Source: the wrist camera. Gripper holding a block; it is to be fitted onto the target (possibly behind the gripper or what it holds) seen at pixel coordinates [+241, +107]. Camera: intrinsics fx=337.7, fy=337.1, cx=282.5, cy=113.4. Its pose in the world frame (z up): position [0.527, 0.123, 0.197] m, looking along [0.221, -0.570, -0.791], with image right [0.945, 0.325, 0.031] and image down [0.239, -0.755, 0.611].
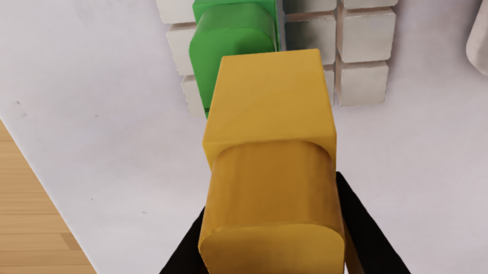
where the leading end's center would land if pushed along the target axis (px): (279, 119)
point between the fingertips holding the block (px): (279, 176)
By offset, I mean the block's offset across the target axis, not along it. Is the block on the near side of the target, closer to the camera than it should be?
No
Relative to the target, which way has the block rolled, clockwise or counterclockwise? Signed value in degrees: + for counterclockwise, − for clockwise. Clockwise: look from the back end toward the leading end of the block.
+1
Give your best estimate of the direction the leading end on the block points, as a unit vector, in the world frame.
[0.00, 0.04, -1.00]
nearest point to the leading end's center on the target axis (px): (240, 115)
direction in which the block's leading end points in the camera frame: [-0.01, -0.64, 0.77]
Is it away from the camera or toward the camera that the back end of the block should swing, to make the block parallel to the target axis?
toward
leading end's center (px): (279, 127)
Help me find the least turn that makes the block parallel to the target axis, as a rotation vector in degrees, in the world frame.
[-2, 0, 0]
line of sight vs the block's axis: 42°
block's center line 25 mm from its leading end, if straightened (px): (281, 181)
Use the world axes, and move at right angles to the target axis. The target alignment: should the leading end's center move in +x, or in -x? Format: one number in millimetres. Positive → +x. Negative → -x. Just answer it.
-14.4
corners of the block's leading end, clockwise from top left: (221, 55), (319, 47), (321, 180), (250, 184)
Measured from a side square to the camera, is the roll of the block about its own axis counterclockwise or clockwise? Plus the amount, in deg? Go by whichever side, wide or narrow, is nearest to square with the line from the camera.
5° counterclockwise
